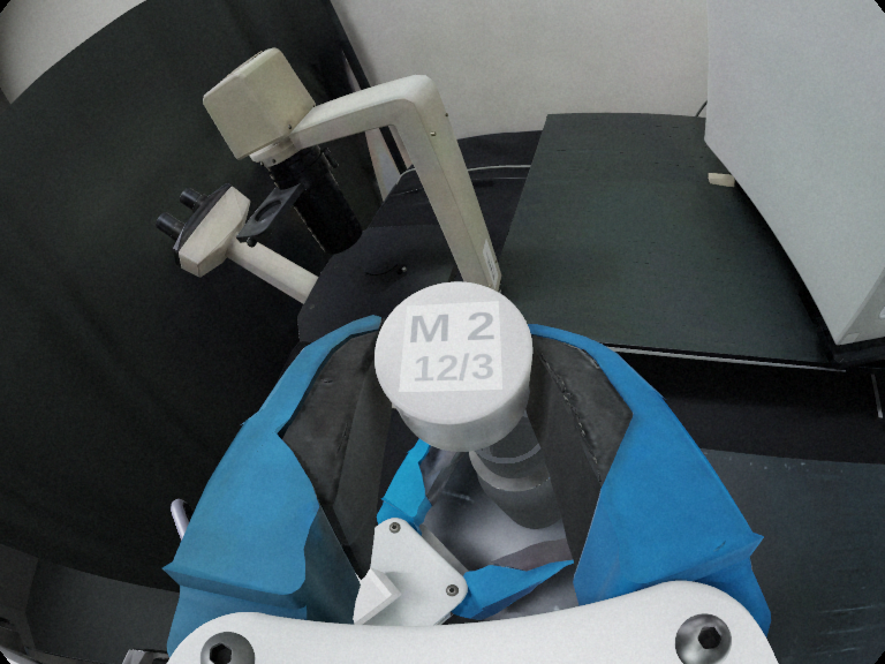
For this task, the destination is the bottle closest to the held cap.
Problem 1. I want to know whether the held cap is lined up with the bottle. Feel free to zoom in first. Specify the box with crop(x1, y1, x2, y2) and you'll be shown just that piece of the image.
crop(380, 280, 630, 530)
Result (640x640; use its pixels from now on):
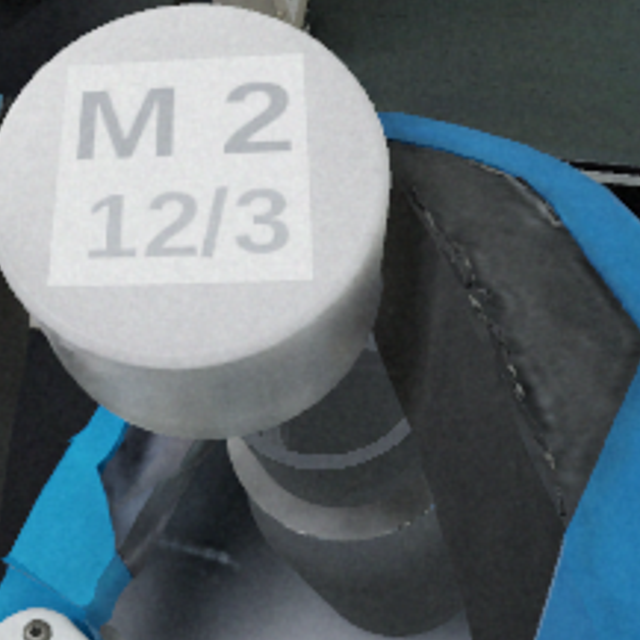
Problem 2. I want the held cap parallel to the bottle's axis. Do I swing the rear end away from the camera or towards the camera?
away
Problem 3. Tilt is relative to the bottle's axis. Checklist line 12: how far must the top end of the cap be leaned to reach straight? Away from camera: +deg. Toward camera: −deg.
9°
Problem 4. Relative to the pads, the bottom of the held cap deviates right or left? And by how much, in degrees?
2° right
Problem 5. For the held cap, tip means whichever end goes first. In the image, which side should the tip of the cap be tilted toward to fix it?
Right
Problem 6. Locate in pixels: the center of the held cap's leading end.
(209, 270)
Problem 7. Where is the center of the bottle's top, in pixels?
(327, 359)
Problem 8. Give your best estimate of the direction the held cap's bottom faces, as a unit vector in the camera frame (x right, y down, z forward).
[0.15, 0.50, 0.86]
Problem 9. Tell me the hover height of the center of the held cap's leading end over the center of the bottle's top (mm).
36.5
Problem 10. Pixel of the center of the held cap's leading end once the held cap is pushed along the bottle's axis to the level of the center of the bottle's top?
(269, 379)
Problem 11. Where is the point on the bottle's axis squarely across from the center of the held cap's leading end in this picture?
(282, 244)
